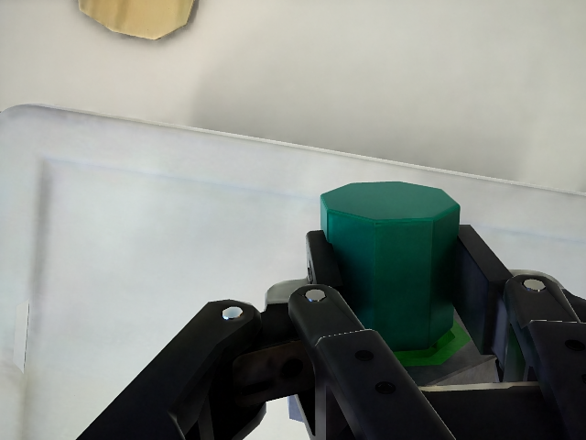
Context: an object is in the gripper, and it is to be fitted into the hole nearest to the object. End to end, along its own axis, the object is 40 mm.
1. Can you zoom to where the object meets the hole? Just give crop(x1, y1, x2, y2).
crop(240, 120, 520, 400)
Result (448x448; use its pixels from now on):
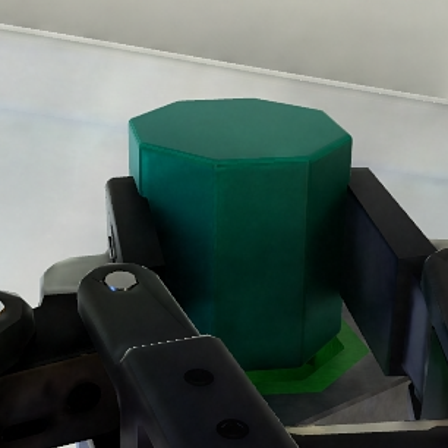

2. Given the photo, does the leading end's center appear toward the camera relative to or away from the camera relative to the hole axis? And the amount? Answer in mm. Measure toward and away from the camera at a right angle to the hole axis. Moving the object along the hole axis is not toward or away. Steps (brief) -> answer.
Leading end at [232, 320], hole at [231, 333]
Gap along the axis ≈ 1.9 mm
Pushed straight in, it lands at [231, 329]
Its miss has a component of 3.7 px away from the camera
Scale that way ≈ 2.2 px/mm
Offset = 3.7 / 2.2 = 1.7 mm
So: Away, 1.7 mm

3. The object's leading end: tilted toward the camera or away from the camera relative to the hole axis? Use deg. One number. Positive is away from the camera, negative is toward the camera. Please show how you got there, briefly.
Leading end at [232, 320]
30 mm back along its center line: [235, 176]
If it were straight, that would be at [237, 172]
The difference has a component of 3.9 px toward the camera
At about 1.43 px/mm, that's 3.9 / 1.43 = 2.7 mm
Its tail end leans asin(2.7 / 30) = 5° that way, so its leading end points away from the camera
So: +5

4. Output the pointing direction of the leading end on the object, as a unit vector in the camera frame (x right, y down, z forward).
[0.03, 0.94, 0.34]
